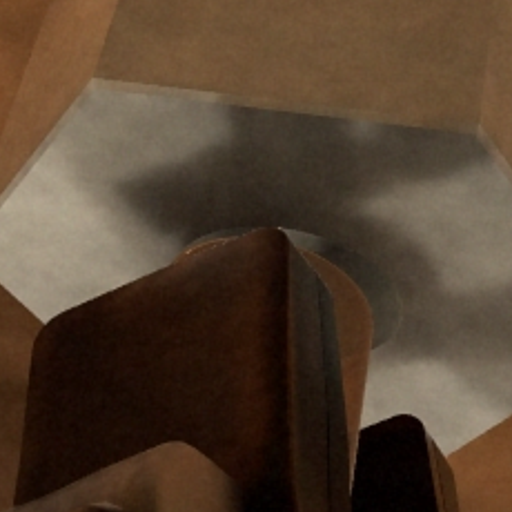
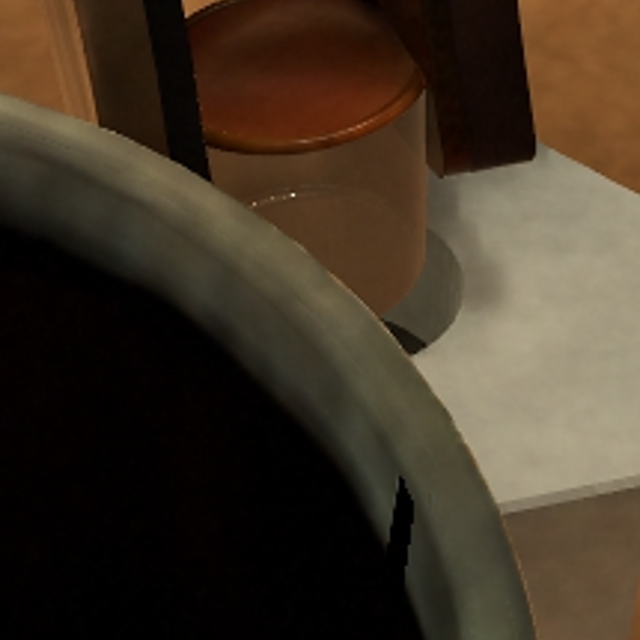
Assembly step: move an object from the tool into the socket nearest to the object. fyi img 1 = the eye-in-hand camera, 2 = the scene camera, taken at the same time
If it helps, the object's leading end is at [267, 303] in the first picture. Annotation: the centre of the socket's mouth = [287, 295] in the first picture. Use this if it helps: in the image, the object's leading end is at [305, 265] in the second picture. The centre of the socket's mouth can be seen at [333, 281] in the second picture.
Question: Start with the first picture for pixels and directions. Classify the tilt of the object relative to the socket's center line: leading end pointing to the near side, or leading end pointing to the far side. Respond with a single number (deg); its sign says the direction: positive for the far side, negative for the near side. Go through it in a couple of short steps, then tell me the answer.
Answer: Leading end at [267, 303]
10 mm back along its center line: [244, 402]
If it were straight, that would be at [245, 409]
The difference has a component of 6.4 px to the near side
At about 6.16 px/mm, that's 6.4 / 6.16 = 1.0 mm
Its tail end leans asin(1.0 / 10) = 6° that way, so its leading end points to the far side
=> +6
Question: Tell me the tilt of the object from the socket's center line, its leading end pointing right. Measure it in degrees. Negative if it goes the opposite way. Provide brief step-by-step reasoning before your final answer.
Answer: Leading end at [267, 303]
10 mm back along its center line: [244, 402]
If it were straight, that would be at [245, 409]
The difference has a component of 2.4 px left
At about 12.55 px/mm, that's 2.4 / 12.55 = 0.2 mm
Its tail end leans asin(0.2 / 10) = 1° that way, so its leading end points right
=> +1
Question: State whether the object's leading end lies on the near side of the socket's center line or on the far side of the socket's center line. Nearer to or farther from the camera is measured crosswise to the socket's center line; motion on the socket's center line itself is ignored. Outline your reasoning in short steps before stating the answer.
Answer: The first picture: leading end at [267, 303], socket at [287, 295]
The second picture: leading end at [305, 265], socket at [333, 281]
Let g be the gap along the axis, d the offset away from the first picture's camera, and s the offset to the right in the first picture
s ≈ -1.5 mm
In the first picture it looks 1.0 mm out along the axis: 0.85 g + 0.53 d = 1.0
In the second picture it looks -2.1 mm across the axis (right is positive): 0.96 d + 0.29 s = -2.1
Solving: g = 2.3 mm, d = -1.7 mm
=> near side
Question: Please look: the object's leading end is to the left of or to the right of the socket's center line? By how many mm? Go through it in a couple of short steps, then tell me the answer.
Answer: Leading end at [267, 303], socket at [287, 295]
Gap along the axis ≈ 2.3 mm
Pushed straight in, it lands at [271, 281]
Its miss has a component of 17.9 px left
Scale that way ≈ 11.71 px/mm
Offset = 17.9 / 11.71 = 1.5 mm
=> 1.5 mm left
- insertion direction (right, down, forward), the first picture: [0.17, -0.71, 0.68]
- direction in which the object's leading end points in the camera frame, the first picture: [0.18, -0.63, 0.75]
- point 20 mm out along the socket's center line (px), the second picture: [343, 66]
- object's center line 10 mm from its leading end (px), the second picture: [295, 158]
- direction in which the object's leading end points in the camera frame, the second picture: [0.11, 0.83, 0.55]
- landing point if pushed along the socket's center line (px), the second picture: [304, 288]
